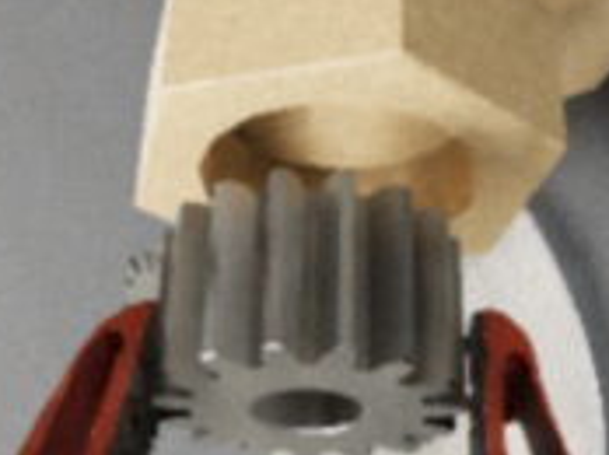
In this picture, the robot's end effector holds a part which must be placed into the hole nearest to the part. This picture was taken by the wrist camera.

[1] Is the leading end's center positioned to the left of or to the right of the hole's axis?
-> left
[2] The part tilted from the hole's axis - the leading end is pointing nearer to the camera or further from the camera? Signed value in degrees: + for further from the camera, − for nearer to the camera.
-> 0.9
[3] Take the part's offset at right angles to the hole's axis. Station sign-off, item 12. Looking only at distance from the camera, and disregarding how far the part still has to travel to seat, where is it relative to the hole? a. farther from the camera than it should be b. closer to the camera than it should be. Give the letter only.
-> b
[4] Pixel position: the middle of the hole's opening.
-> (340, 181)
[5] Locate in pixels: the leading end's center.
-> (311, 244)
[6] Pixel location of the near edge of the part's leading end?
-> (312, 166)
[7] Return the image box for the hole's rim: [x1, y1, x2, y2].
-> [198, 102, 483, 246]
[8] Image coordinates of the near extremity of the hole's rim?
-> (343, 102)
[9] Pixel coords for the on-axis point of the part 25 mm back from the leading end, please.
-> (307, 410)
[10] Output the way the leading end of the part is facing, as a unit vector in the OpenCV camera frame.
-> [0.04, -0.82, 0.57]
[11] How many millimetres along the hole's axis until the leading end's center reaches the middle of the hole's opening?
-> 13.3 mm
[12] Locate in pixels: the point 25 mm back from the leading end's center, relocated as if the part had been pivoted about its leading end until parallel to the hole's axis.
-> (305, 411)
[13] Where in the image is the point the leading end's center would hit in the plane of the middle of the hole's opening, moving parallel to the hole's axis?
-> (314, 165)
